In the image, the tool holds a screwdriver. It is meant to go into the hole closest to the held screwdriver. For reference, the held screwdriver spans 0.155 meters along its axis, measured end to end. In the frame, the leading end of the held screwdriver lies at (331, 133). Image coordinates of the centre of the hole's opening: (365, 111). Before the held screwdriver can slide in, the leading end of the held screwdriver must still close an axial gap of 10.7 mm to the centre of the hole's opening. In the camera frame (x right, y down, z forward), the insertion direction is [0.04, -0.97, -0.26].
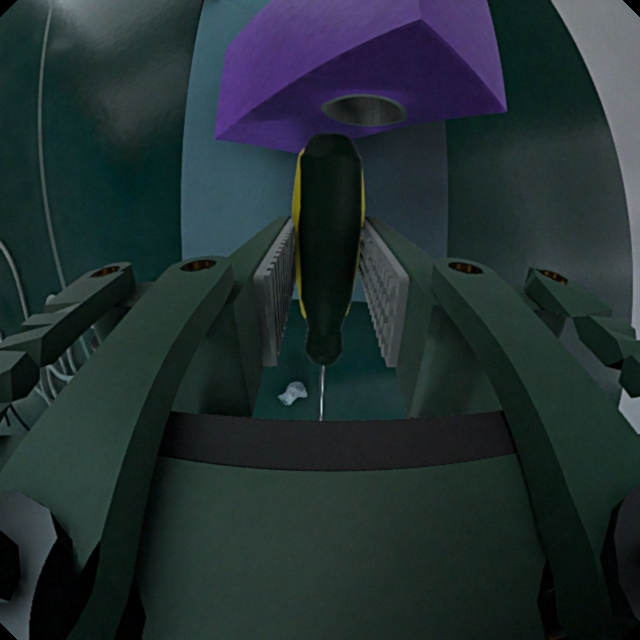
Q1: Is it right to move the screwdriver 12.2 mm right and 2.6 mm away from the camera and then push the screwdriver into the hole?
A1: No. Swing the screwdriver's rear end 9° towards the camera, pivoting on its leading end. Then make that move, and guide it straight in.
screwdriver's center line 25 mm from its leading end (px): (328, 199)
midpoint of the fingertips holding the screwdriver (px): (327, 245)
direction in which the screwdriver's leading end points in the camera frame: [0.03, -0.91, -0.41]
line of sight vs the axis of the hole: 65°
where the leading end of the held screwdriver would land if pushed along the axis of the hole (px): (332, 107)
